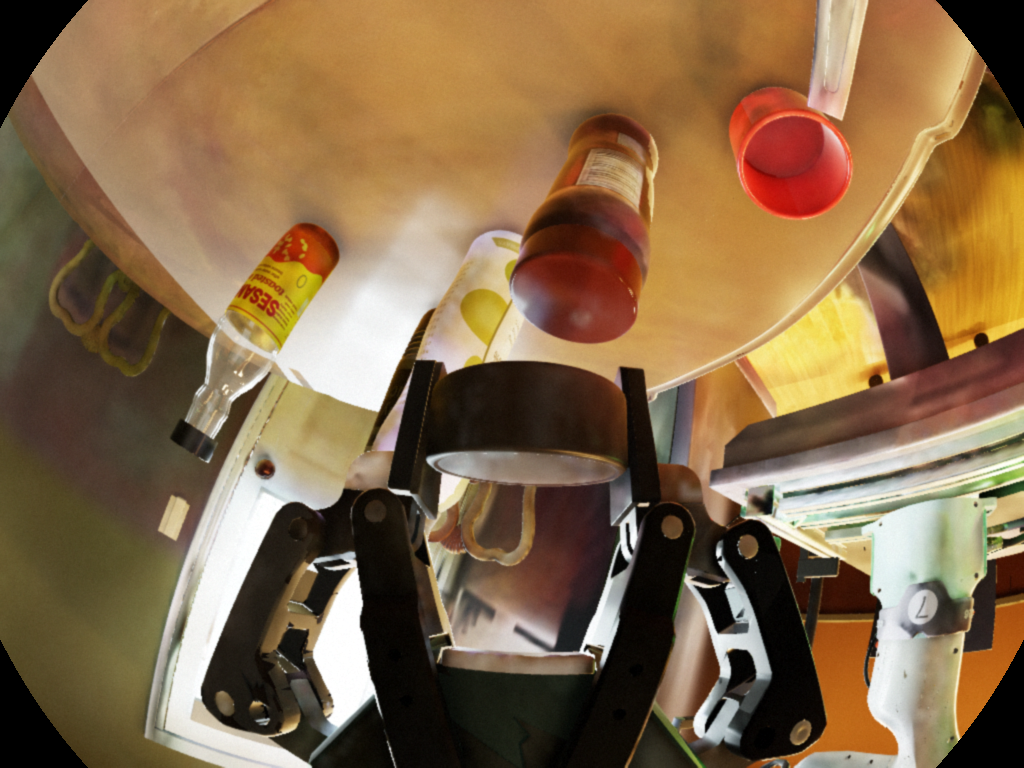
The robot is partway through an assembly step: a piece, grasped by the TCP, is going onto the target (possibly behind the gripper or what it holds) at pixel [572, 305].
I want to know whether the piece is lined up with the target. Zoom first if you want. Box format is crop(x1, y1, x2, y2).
crop(370, 170, 720, 520)
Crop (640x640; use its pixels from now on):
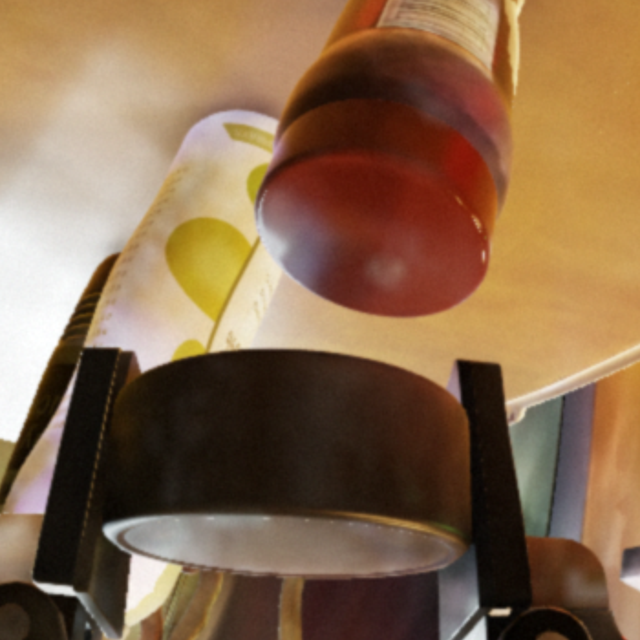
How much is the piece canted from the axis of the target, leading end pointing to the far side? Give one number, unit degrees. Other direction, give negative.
-5
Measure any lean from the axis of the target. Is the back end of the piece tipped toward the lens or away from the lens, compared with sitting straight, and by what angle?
Away from the lens, 5°
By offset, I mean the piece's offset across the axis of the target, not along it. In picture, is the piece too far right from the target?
No
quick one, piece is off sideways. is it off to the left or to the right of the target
to the left
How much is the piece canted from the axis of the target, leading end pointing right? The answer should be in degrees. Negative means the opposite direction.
-14
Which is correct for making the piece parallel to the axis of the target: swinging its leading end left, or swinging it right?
Right
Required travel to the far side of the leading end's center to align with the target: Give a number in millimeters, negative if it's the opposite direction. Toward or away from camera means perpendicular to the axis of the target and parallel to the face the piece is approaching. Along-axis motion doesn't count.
0.0
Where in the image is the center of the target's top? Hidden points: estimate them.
(369, 247)
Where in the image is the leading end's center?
(291, 422)
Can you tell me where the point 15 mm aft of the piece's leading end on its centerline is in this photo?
(287, 526)
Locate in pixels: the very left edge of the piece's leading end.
(115, 410)
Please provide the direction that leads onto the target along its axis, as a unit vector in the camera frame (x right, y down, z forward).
[0.30, -0.84, 0.45]
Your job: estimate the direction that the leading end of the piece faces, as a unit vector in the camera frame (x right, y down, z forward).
[0.05, -0.93, 0.38]
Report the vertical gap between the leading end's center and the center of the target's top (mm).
35.0 mm
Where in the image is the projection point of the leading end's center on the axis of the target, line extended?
(316, 429)
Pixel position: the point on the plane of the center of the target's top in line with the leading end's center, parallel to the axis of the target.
(349, 241)
